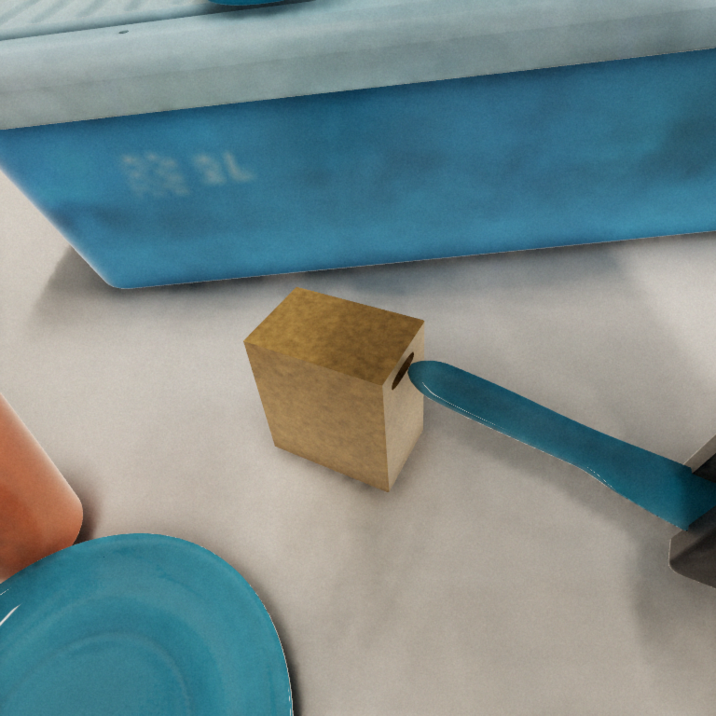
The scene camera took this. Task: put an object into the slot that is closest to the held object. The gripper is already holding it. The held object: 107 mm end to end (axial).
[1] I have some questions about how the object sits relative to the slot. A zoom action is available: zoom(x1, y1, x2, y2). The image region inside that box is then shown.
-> zoom(350, 250, 610, 510)
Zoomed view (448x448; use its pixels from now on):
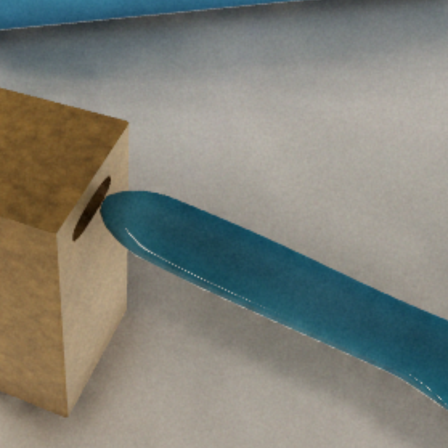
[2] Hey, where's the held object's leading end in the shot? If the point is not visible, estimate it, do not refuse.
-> (103, 203)
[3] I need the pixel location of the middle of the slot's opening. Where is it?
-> (92, 207)
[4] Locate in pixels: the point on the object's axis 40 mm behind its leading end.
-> (362, 318)
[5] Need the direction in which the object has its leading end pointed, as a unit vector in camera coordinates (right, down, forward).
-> [-0.88, -0.40, 0.24]
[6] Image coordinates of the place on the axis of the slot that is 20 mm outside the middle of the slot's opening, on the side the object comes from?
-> (221, 247)
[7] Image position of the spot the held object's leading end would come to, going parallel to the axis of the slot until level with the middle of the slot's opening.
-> (96, 201)
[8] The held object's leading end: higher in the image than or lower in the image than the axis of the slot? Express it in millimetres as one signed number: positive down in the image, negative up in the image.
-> -1.2
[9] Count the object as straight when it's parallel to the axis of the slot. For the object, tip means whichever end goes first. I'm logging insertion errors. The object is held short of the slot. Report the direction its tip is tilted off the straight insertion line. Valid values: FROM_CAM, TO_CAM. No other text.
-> TO_CAM
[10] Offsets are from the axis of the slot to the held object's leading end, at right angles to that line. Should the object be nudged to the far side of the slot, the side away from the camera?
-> No
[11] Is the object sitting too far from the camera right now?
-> Yes
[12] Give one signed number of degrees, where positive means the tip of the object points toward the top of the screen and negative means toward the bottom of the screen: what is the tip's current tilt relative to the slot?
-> 7
